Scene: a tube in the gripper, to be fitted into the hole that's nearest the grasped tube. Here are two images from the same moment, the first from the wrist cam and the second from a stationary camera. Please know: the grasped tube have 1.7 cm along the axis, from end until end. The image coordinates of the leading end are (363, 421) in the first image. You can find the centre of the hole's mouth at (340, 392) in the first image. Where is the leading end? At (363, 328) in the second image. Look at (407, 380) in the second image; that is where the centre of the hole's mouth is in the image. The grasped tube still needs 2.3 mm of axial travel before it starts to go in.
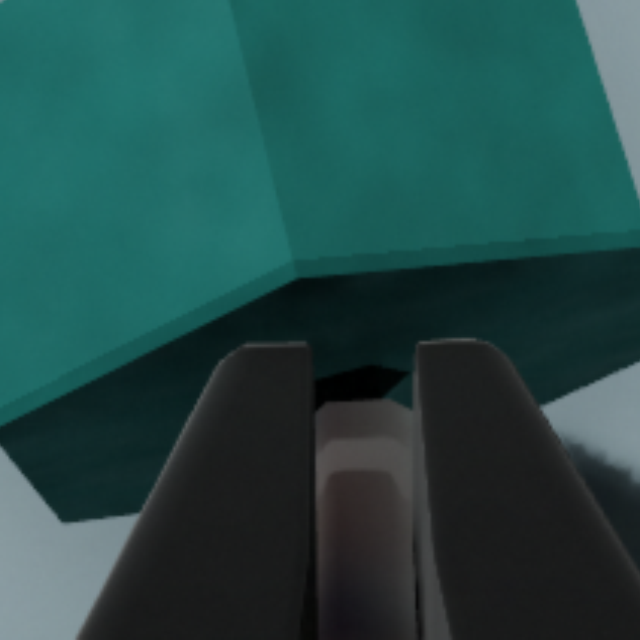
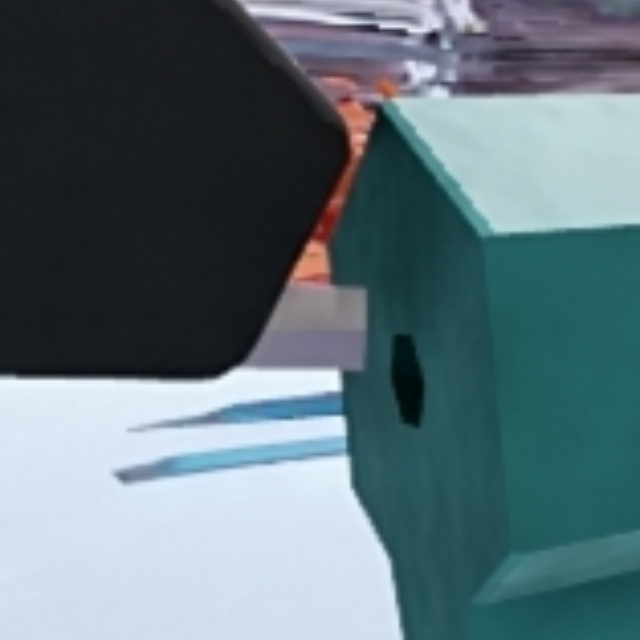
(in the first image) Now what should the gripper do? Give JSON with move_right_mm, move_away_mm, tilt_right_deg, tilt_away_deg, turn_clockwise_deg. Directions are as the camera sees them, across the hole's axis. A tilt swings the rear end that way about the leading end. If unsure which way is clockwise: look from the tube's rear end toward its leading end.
{"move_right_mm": -0.6, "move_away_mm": 3.2, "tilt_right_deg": 13, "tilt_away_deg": 6, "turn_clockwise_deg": 0}
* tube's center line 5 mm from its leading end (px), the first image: (364, 547)
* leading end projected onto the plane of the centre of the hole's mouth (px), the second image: (405, 323)
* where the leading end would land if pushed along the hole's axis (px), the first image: (349, 365)
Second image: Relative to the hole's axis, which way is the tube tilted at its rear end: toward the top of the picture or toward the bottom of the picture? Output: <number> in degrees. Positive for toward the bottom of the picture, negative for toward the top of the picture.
-8
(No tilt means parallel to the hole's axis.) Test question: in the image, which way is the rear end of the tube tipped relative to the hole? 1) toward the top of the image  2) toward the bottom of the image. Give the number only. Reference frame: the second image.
1
